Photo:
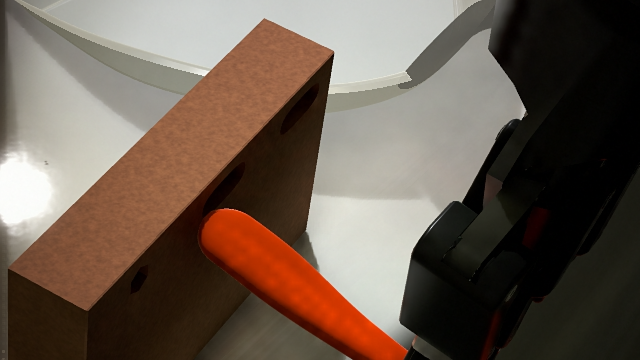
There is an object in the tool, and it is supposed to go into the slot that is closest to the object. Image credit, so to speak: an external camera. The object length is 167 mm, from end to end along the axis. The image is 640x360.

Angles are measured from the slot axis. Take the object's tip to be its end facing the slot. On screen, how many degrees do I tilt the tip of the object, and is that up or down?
8°, down
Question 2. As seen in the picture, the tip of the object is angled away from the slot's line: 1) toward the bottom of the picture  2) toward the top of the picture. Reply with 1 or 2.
2
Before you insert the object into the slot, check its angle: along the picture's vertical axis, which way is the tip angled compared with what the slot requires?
Up
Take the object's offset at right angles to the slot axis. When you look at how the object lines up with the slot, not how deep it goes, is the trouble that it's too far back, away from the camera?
No
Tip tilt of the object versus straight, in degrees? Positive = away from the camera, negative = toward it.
-6°
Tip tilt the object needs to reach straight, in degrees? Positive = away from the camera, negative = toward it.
+6°
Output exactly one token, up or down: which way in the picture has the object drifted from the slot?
down
